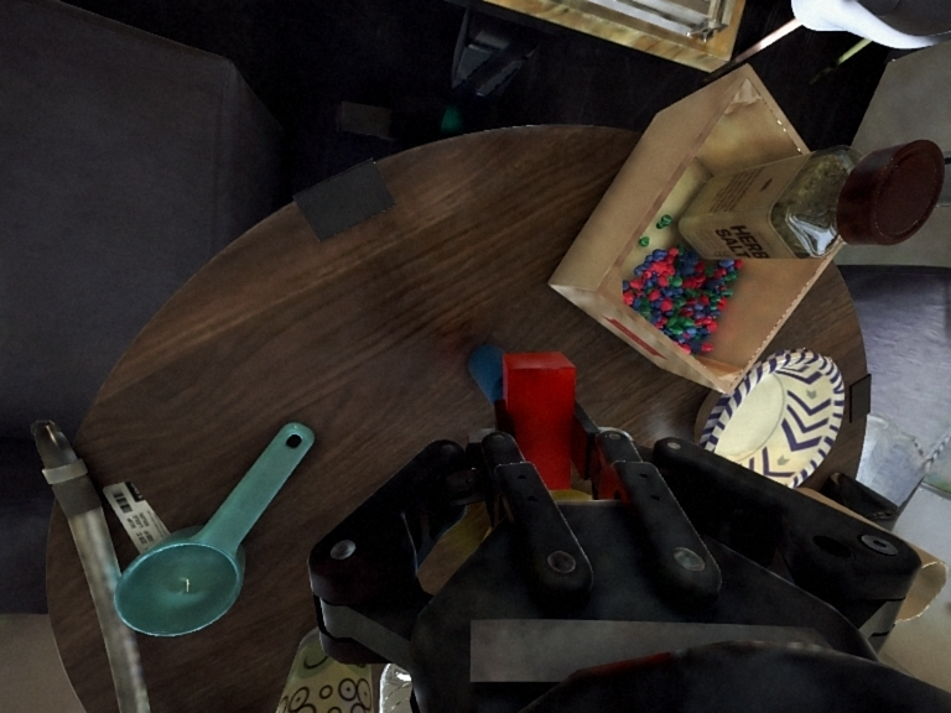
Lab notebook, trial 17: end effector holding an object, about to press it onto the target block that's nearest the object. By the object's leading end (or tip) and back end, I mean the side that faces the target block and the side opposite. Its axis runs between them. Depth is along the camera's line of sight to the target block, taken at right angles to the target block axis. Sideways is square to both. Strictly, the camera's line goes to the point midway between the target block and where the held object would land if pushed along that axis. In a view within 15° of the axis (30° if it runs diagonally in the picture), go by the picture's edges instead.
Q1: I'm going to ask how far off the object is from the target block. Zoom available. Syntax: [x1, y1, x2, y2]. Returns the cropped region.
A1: [460, 290, 620, 450]
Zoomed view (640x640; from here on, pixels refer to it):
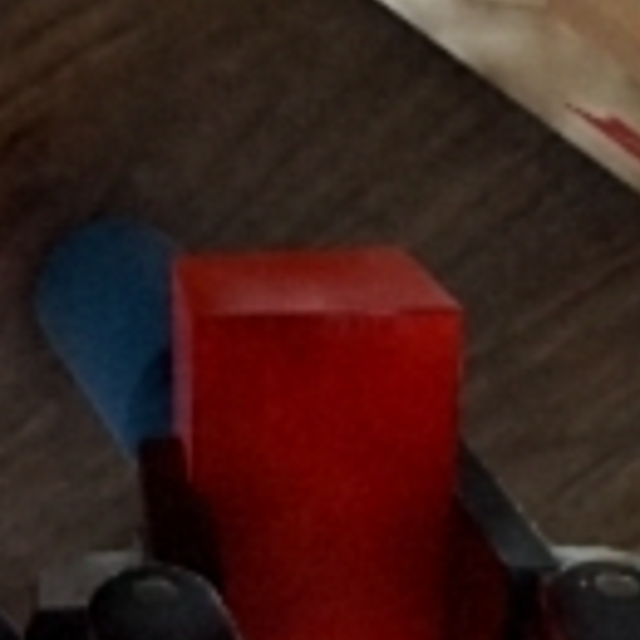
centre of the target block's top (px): (224, 417)
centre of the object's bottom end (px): (284, 467)
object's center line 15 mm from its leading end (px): (304, 514)
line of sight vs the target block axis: 31 degrees
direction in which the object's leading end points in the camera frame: [-0.01, -0.24, 0.97]
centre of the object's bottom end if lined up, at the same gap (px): (260, 457)
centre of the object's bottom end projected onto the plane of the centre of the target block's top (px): (247, 426)
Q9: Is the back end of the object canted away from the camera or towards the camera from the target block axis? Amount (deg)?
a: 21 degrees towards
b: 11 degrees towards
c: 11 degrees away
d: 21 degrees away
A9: b
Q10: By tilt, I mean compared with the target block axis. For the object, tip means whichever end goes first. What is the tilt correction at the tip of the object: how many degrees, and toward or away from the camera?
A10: 11° toward the camera
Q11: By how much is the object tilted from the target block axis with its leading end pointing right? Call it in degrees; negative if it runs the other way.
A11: 8
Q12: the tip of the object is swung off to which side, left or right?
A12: right
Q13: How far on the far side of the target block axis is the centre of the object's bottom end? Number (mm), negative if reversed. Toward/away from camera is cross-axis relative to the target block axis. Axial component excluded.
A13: 3.6
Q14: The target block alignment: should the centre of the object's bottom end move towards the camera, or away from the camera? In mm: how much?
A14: 3.6 mm towards
